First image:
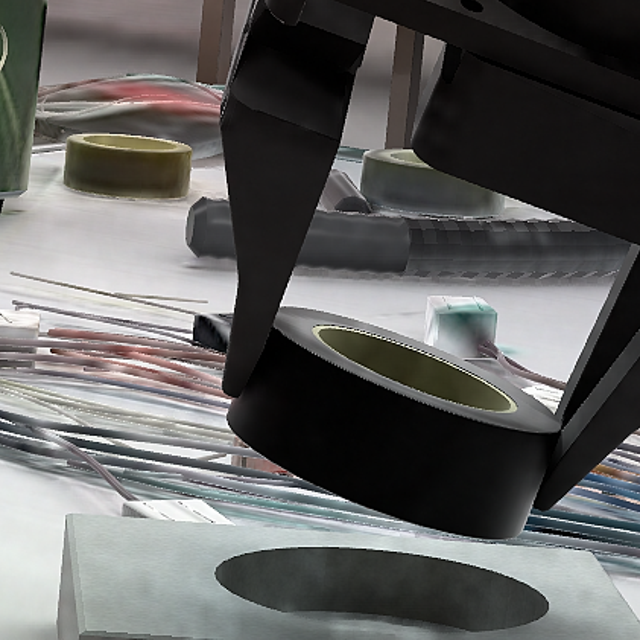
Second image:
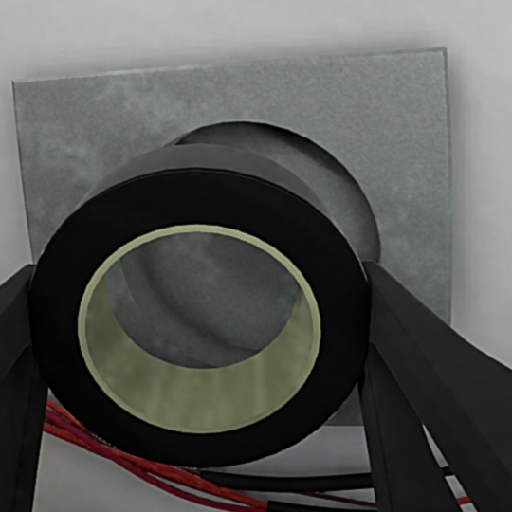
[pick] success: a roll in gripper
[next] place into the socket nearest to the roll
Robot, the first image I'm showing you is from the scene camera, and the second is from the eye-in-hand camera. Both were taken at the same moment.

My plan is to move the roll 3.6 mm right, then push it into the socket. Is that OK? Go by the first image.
Not yet. Tilt the roll's rear end 15° left, pivoting on its leading end. Then make that move, and slide it straight in.
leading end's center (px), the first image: (373, 474)
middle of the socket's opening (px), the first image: (381, 588)
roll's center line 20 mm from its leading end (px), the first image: (413, 373)
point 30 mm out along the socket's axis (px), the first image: (398, 426)
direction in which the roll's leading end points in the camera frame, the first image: [-0.35, 0.92, 0.17]
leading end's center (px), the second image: (201, 287)
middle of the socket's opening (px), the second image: (243, 256)
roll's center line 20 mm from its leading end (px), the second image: (198, 336)
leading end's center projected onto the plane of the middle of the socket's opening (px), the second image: (227, 254)
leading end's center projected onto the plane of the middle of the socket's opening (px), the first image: (362, 586)
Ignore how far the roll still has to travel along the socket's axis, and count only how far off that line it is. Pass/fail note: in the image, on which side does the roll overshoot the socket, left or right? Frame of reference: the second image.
Left
